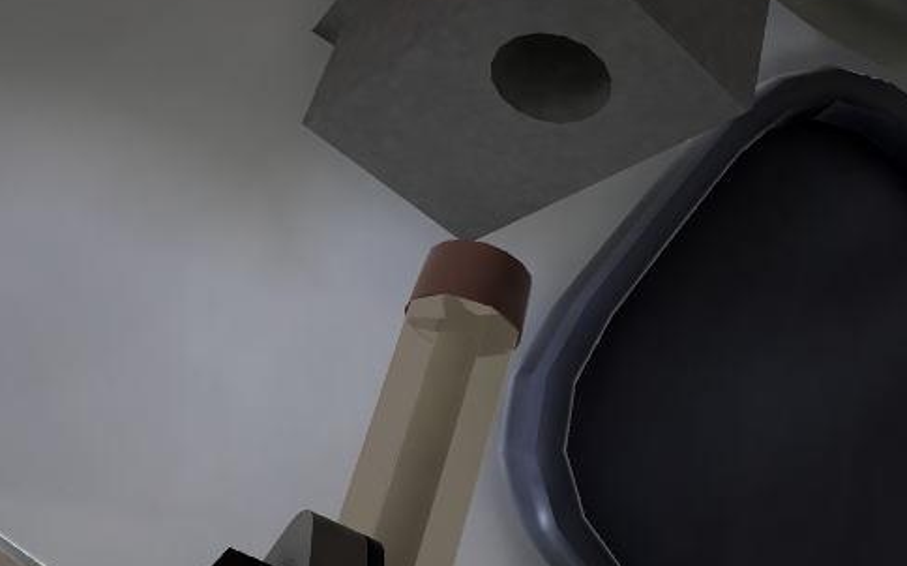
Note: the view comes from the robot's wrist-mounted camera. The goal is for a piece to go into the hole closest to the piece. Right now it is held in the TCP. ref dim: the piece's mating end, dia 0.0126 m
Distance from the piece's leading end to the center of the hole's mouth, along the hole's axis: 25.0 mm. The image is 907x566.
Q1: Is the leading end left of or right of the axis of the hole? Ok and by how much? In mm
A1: 1.8 mm left
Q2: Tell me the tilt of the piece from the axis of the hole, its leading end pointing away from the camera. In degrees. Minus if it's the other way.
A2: -2
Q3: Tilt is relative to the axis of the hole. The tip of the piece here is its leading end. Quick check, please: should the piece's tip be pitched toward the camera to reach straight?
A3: No
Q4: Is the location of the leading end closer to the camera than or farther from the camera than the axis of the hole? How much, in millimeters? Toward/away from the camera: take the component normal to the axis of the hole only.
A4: 2.7 mm farther
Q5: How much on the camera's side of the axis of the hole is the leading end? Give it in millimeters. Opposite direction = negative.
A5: -2.7
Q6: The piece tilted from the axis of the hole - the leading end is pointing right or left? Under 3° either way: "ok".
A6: ok
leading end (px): (483, 257)
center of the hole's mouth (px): (550, 80)
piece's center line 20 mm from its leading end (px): (434, 418)
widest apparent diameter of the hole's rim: 124 px
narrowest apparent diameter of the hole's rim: 88 px
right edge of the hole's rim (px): (610, 97)
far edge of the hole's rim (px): (538, 120)
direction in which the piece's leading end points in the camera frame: [0.26, -0.85, 0.46]
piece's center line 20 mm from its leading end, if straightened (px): (436, 415)
